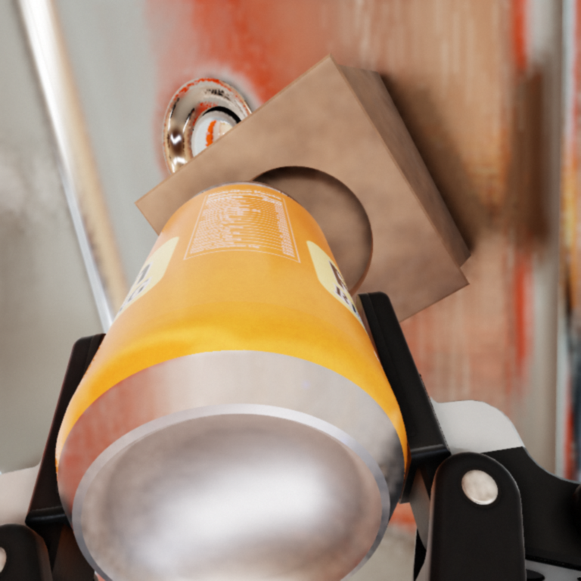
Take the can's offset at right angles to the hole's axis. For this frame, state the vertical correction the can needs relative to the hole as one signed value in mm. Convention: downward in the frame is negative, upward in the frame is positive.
+2.1 mm
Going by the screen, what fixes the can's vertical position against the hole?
Bring it higher
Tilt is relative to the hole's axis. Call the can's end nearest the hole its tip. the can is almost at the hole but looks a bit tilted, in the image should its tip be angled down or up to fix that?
its tip should be angled down.
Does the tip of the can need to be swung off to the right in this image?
Yes.
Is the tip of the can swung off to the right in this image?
No.
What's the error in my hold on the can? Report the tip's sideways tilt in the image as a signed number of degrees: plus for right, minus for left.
-11.3°
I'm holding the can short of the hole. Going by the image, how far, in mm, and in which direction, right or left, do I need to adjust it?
16.2 mm, right
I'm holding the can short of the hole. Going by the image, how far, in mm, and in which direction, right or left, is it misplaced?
16.2 mm, left
